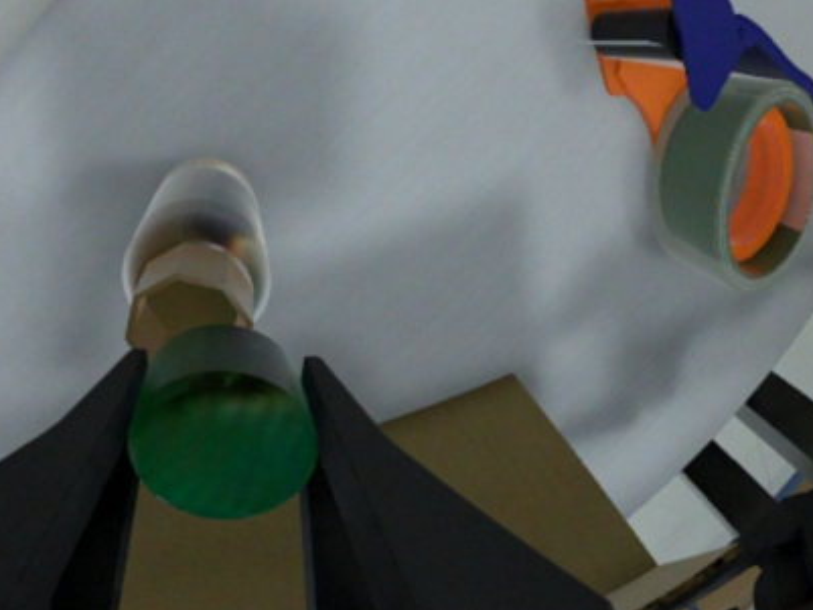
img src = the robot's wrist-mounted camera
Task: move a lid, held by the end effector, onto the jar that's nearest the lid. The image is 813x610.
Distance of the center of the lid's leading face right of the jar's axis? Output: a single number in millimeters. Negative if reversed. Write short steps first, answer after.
Leading end at (222, 394), jar at (188, 333)
Gap along the axis ≈ 6.6 mm
Pushed straight on, it lands at (223, 377)
Its miss has a component of 40.0 px right
Scale that way ≈ 4.84 px/mm
Offset = 40.0 / 4.84 = 8.3 mm
Final answer: 8.3

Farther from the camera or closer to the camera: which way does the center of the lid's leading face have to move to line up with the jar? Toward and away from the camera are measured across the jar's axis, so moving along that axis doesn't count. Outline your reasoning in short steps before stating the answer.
Leading end at (222, 394), jar at (188, 333)
Gap along the axis ≈ 6.6 mm
Pushed straight on, it lands at (223, 377)
Its miss has a component of 39.8 px farther from the camera
Scale that way ≈ 4.04 px/mm
Offset = 39.8 / 4.04 = 9.9 mm
Final answer: Closer

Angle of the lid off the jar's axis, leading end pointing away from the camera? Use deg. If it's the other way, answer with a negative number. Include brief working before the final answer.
If it were straight, the lid would be seen about 35° from end-on
It's seen about 28° from end-on
Its tail end leans 35 - 28 = 7° closer to the camera, so its leading end points farther from the camera
Final answer: 7
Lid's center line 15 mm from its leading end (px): (221, 433)
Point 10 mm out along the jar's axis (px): (183, 358)
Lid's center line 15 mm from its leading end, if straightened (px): (220, 441)
